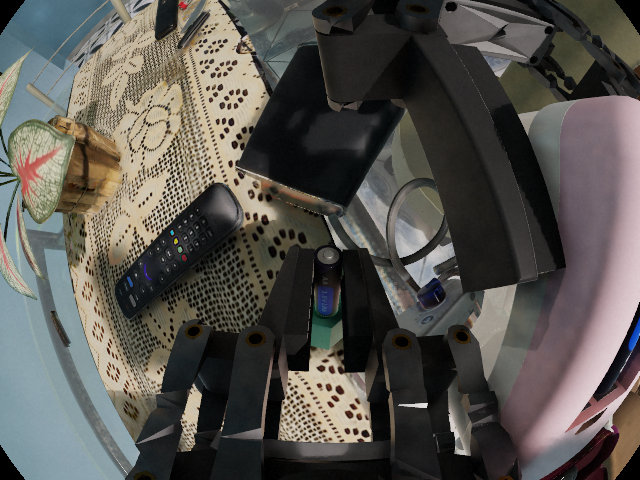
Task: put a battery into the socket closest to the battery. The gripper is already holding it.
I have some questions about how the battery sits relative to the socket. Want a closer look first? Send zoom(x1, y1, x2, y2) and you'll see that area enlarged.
zoom(270, 240, 380, 350)
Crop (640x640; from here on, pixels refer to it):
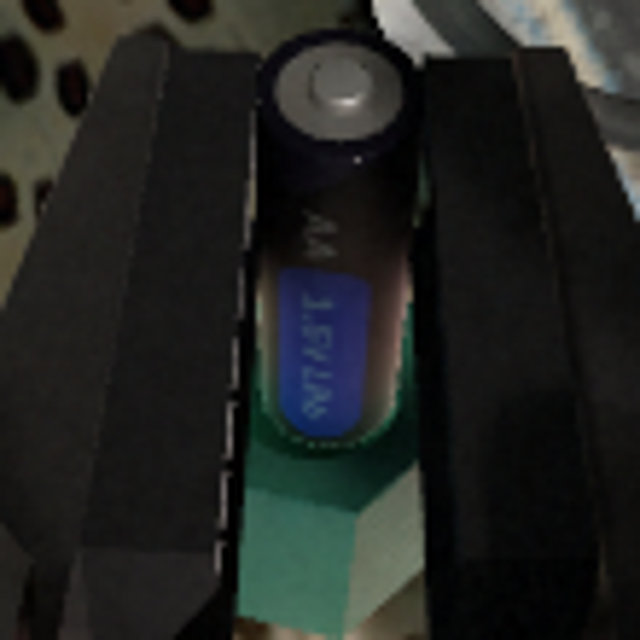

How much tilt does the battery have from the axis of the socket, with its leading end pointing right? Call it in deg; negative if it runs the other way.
1

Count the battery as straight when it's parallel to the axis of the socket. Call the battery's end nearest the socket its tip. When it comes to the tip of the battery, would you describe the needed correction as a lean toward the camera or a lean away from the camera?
Toward

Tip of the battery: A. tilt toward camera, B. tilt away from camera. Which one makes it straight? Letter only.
A

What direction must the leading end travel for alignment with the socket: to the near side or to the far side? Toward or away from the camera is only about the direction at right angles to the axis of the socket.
far side

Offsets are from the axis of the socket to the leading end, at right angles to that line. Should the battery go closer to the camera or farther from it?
Farther
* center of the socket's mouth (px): [313, 386]
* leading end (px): [328, 391]
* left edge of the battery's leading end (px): [261, 387]
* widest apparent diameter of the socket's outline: 174 px
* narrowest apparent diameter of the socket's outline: 141 px
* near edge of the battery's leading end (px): [324, 450]
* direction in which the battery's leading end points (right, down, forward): [0.00, 0.69, 0.72]
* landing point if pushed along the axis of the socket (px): [327, 404]
